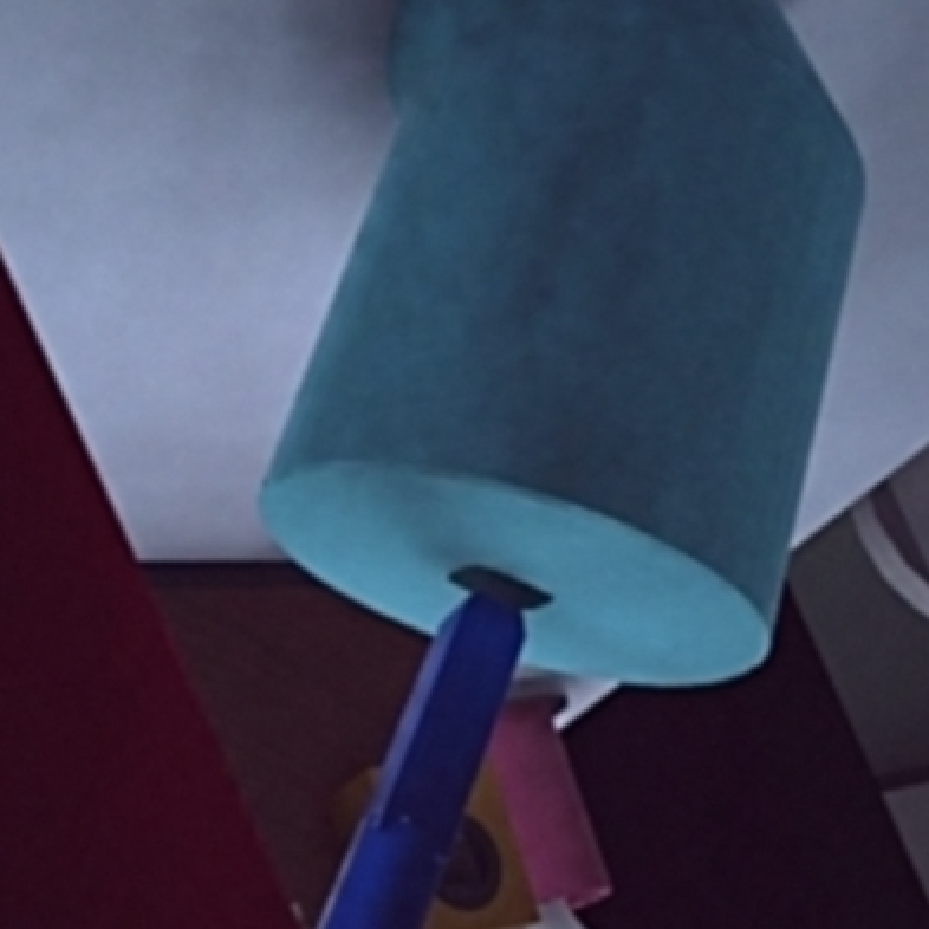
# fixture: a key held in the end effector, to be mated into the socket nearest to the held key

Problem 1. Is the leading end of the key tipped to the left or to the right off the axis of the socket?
right
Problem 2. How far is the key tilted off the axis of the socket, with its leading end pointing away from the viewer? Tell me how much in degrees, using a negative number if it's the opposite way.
+11
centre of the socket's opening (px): (499, 588)
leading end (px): (490, 608)
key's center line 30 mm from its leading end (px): (399, 851)
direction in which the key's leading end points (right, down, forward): [0.37, -0.78, 0.51]
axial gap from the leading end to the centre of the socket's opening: 3.2 mm
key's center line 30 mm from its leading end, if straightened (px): (412, 868)
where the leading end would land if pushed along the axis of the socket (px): (497, 583)
